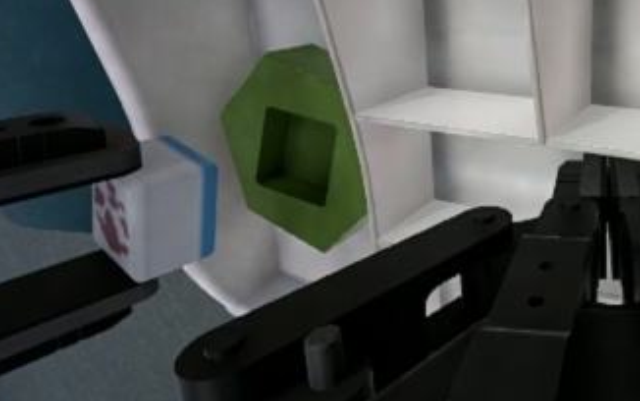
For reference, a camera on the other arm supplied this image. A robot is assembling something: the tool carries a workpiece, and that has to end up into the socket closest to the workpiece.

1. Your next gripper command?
Tilt the workpiece's back end 7° down in the image and 10° toward the camera, pivoting on its leading end. Move the workpiece 1.6 mm down in the image and 2.8 mm toward the camera. Then slide it straight in.
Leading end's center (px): (193, 192)
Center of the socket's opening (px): (294, 156)
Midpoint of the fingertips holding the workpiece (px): (107, 216)
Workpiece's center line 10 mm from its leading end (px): (152, 204)
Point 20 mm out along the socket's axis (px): (240, 178)
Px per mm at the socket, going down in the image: 2.9
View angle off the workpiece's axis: 71°
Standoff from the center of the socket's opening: 32.3 mm
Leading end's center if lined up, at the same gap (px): (201, 195)
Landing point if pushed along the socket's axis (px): (287, 154)
